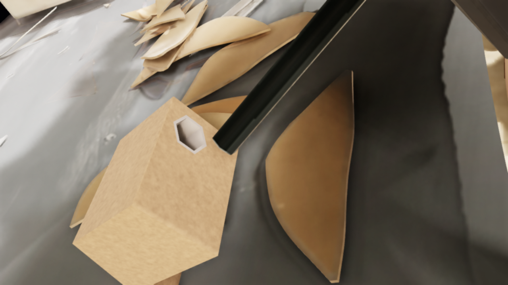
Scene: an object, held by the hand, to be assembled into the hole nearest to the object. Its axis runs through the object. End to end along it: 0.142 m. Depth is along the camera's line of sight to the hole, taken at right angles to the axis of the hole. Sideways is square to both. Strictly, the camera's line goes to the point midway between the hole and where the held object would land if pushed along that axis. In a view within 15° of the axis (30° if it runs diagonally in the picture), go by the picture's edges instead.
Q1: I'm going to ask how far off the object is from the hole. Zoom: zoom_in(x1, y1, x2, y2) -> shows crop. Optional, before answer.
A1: zoom_in(130, 20, 310, 200)
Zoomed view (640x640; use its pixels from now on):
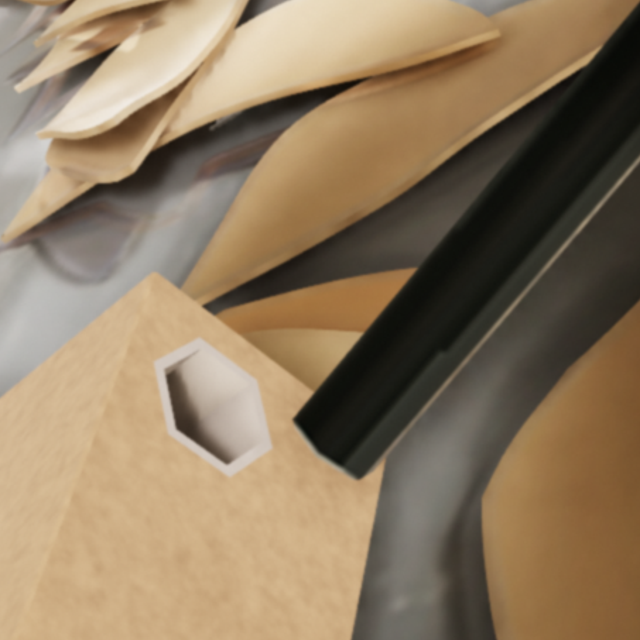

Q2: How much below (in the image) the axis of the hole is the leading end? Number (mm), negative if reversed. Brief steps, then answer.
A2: Leading end at (329, 450), hole at (214, 405)
Gap along the axis ≈ 11.8 mm
Pushed straight in, it lands at (243, 506)
Its miss has a component of 99.3 px down in the image
Scale that way ≈ 10.77 px/mm
Offset = 99.3 / 10.77 = 9.2 mm
Answer: 9.2

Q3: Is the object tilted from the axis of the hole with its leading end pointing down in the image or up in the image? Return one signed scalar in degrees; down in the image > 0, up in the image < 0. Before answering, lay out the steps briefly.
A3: Leading end at (329, 450)
30 mm back along its center line: (552, 187)
If it were straight, that would be at (588, 282)
The difference has a component of 98.4 px up in the image
At about 12.55 px/mm, that's 98.4 / 12.55 = 7.8 mm
Its rear end leans asin(7.8 / 30) = 15° that way, so its leading end points down in the image
Answer: 15

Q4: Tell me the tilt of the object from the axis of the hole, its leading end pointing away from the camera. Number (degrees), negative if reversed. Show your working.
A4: If it were straight, the object would be seen about 52° from end-on
It's seen about 72° from end-on
Its rear end leans 72 - 52 = 20° away from the camera, so its leading end points toward the camera
Answer: -20

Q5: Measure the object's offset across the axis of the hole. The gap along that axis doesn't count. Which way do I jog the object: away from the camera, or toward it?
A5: away

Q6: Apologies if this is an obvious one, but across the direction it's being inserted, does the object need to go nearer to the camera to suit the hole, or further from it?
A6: further
